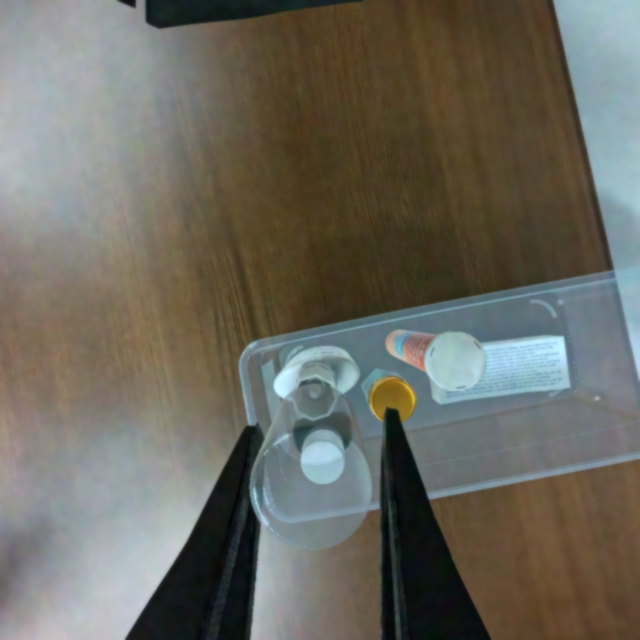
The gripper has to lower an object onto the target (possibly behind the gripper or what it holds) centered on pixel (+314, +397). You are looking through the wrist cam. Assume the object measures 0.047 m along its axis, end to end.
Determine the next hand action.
Move the object 2.4 mm left and 2.6 mm toward the bottom of the picture. Then guide it straight on.
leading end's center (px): [315, 424]
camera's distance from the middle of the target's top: 17.6 cm
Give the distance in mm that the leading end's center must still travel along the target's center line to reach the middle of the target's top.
Hard to tell when looking along the axis: about 46 to 65 mm. A side view would settle it.
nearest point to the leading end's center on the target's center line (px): [309, 430]
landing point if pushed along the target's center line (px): [318, 392]
